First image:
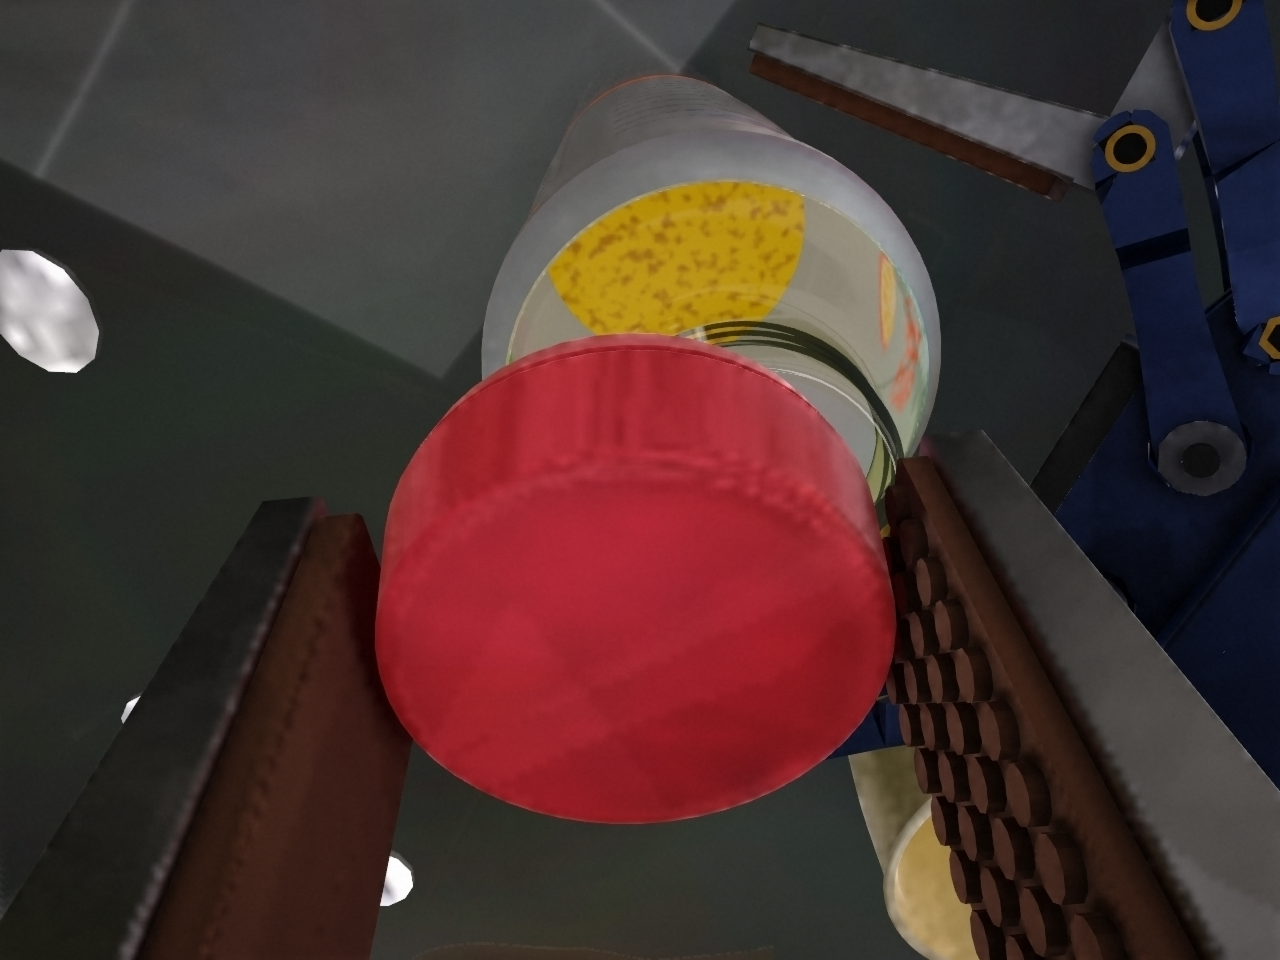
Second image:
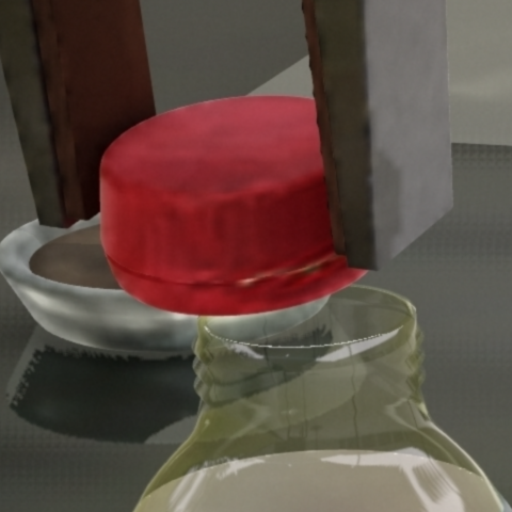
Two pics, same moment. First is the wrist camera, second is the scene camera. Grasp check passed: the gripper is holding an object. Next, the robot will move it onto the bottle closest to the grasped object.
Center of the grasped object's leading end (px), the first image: (630, 521)
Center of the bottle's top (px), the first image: (746, 514)
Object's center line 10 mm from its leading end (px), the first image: (634, 600)
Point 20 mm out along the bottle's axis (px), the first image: (781, 647)
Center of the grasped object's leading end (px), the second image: (250, 262)
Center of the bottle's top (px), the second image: (306, 314)
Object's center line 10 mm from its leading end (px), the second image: (241, 195)
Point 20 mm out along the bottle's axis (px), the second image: (299, 172)
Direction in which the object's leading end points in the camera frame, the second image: [0.09, 0.91, 0.41]
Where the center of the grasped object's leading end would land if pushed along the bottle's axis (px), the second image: (252, 299)
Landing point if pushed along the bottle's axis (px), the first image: (630, 493)
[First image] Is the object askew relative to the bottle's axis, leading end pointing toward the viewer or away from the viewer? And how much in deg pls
8° toward
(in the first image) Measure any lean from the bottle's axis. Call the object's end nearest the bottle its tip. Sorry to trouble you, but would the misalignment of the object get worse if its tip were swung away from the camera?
No
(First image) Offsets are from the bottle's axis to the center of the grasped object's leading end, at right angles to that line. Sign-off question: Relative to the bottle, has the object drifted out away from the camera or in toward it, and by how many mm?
In toward the camera, 3.9 mm
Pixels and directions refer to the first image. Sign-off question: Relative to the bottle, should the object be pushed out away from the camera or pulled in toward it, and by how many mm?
Out away from the camera, 3.9 mm
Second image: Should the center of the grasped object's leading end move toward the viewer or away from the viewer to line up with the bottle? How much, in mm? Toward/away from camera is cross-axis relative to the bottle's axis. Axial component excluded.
8.5 mm toward
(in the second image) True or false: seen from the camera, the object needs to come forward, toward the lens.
True
